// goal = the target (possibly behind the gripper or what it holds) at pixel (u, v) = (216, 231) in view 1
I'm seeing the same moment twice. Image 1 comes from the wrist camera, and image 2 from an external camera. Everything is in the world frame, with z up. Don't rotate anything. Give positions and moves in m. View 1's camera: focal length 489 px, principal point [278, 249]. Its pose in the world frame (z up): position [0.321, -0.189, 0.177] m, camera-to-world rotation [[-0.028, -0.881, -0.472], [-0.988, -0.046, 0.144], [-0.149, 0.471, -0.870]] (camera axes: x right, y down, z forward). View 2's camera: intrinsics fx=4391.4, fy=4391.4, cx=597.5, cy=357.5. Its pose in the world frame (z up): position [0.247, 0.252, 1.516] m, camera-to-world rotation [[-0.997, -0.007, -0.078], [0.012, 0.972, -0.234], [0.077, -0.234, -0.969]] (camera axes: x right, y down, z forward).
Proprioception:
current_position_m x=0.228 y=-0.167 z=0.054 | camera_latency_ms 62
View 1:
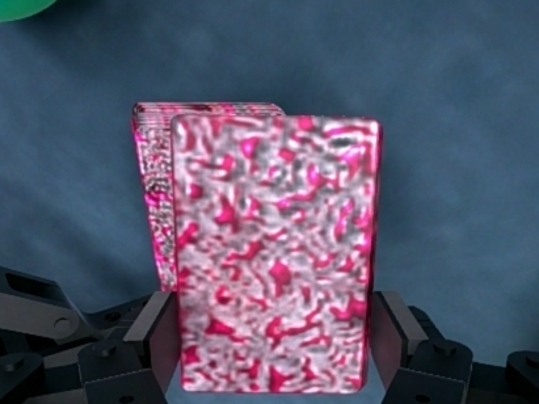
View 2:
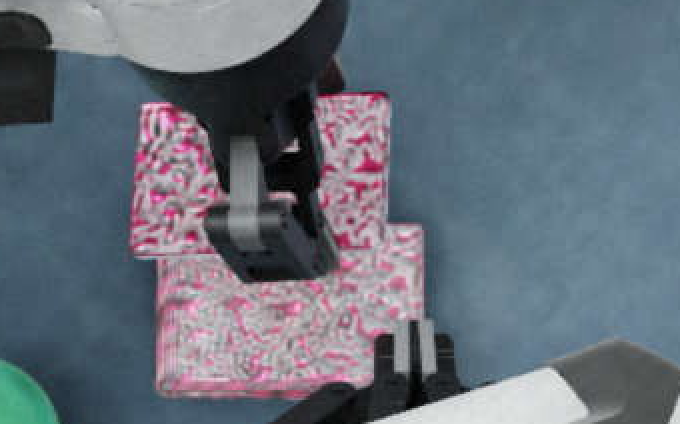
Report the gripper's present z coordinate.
0.054 m
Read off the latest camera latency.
62 ms
